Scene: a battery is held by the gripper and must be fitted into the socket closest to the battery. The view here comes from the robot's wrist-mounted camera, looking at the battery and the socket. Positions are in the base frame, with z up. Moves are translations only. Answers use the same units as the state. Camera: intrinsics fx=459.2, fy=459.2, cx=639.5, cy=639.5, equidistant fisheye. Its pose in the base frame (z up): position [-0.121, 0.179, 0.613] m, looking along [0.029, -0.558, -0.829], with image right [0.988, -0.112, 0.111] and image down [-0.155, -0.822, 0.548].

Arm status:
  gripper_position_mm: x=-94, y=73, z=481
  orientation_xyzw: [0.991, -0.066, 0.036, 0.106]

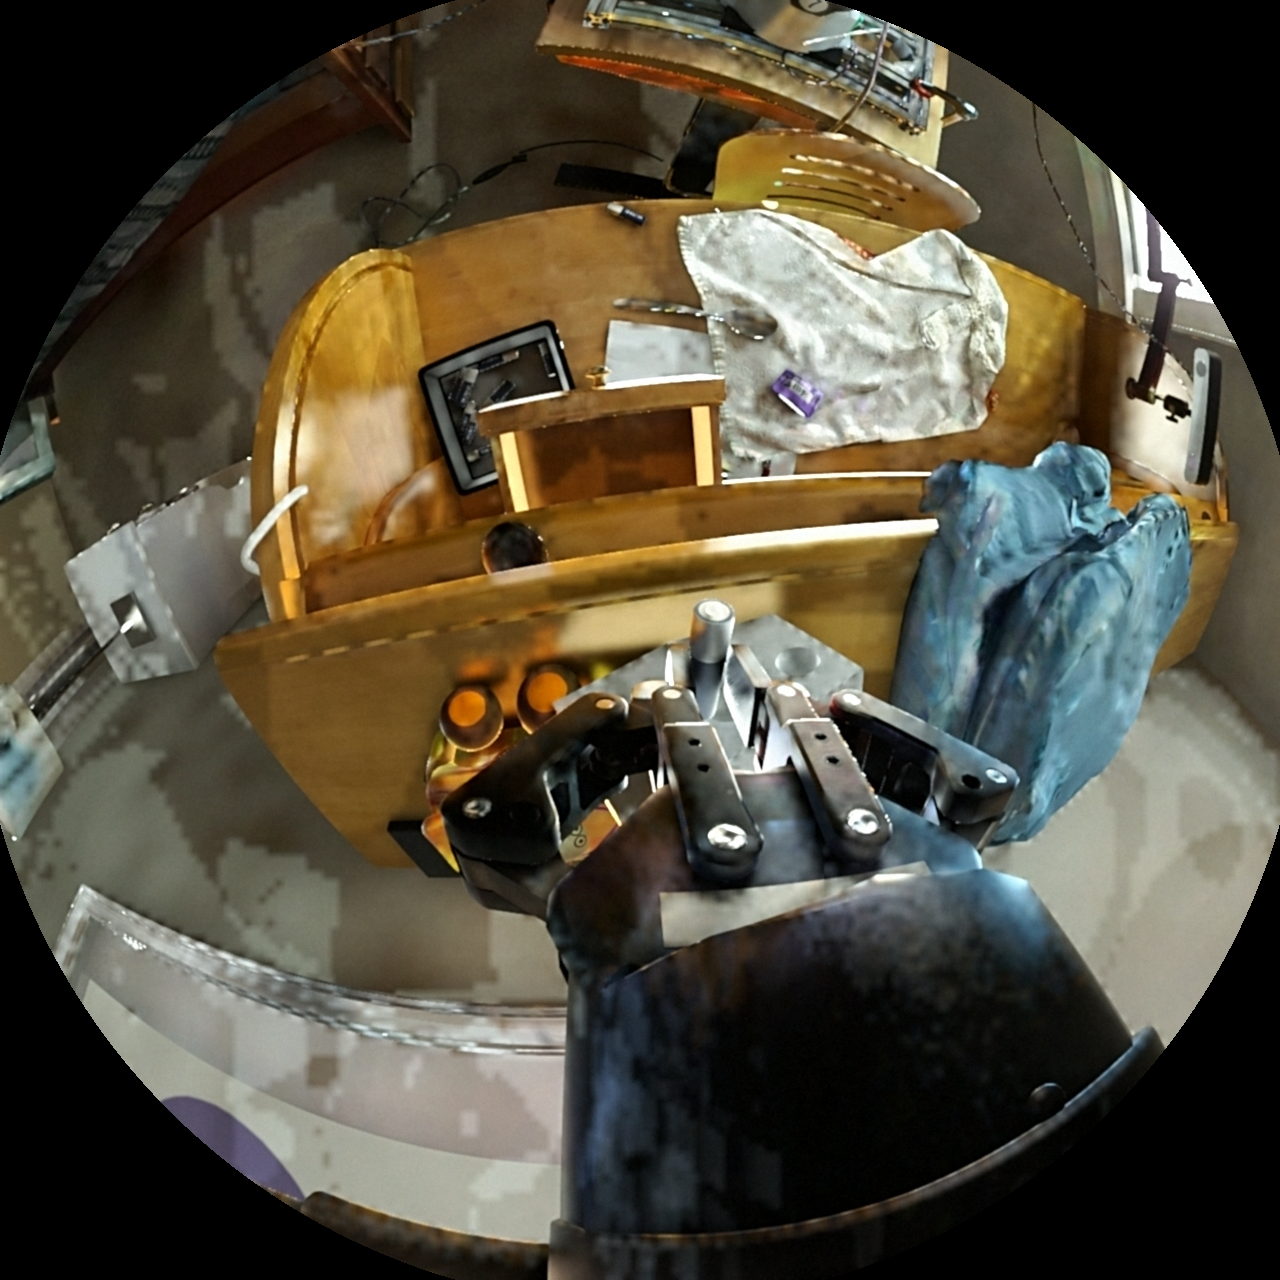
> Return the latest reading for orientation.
[0.991, -0.066, 0.036, 0.106]

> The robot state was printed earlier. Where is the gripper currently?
x=-94, y=73, z=481
